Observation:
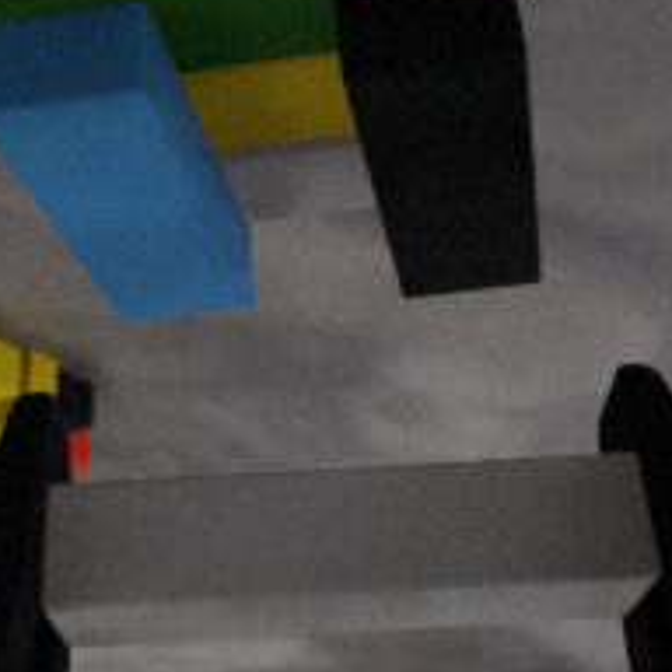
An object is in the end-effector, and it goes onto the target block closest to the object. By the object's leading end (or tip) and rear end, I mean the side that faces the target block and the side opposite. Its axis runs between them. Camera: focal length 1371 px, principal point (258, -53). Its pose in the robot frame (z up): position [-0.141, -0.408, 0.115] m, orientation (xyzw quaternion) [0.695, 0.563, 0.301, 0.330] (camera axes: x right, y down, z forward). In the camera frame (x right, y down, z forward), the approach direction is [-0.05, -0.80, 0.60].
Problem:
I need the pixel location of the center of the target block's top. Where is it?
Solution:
(279, 106)
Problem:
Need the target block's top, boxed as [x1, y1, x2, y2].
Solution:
[179, 52, 372, 154]
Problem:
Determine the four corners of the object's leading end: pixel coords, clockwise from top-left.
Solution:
(45, 482), (638, 449), (604, 502), (71, 531)
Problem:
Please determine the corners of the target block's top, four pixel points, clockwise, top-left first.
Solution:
(179, 76), (352, 52), (372, 133), (214, 154)
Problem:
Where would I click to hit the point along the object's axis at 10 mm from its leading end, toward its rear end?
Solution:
(349, 612)
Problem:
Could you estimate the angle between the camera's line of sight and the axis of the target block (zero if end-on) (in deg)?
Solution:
59.7
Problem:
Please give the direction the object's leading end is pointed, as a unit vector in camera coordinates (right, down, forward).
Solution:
[-0.05, -0.80, 0.60]
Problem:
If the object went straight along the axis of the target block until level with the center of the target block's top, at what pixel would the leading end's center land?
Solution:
(311, 124)
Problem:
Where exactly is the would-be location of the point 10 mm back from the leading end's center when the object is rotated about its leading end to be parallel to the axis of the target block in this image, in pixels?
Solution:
(349, 612)
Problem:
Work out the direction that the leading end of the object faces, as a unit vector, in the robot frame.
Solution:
[0.00, 0.00, -1.00]
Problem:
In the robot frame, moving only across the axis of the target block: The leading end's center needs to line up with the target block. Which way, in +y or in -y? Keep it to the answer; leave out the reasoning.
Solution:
-y
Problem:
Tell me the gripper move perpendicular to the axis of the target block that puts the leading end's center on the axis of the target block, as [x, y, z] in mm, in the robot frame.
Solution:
[-4.8, -2.6, 0.0]
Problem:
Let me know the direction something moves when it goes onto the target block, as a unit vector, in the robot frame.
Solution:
[0.00, 0.00, -1.00]
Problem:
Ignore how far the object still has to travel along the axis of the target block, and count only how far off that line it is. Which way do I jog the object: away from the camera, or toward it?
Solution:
toward
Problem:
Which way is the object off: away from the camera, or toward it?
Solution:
away
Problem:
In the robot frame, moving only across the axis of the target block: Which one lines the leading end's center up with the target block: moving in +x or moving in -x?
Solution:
-x
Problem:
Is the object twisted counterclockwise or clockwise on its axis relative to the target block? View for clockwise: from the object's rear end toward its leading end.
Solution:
clockwise
